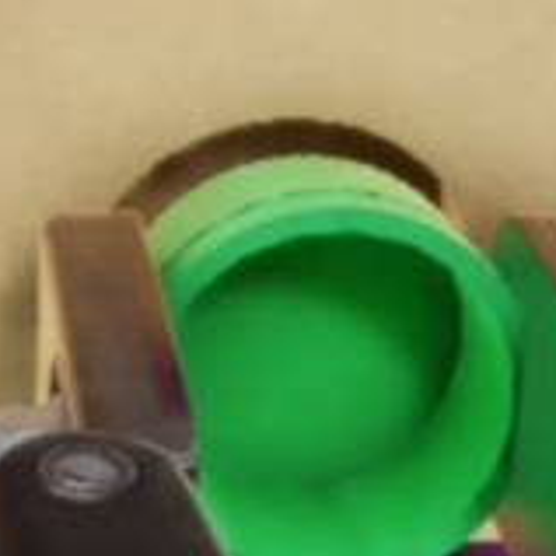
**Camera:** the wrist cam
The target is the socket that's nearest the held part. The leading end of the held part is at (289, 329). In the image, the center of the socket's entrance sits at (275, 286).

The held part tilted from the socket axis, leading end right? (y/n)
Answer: No
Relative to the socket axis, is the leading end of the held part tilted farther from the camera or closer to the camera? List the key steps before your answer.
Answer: Leading end at (289, 329)
10 mm back along its center line: (313, 375)
If it were straight, that would be at (312, 408)
The difference has a component of 28.7 px closer to the camera
At about 10.64 px/mm, that's 28.7 / 10.64 = 2.7 mm
Its tail end leans asin(2.7 / 10) = 16° that way, so its leading end points farther from the camera
So: Farther
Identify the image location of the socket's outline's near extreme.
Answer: (230, 128)
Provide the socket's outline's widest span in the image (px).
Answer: 390 px
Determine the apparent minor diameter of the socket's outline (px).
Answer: 311 px
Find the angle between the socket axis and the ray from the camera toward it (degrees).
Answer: 36°
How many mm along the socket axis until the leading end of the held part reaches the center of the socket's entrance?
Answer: 5.9 mm
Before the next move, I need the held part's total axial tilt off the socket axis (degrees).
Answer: 16°
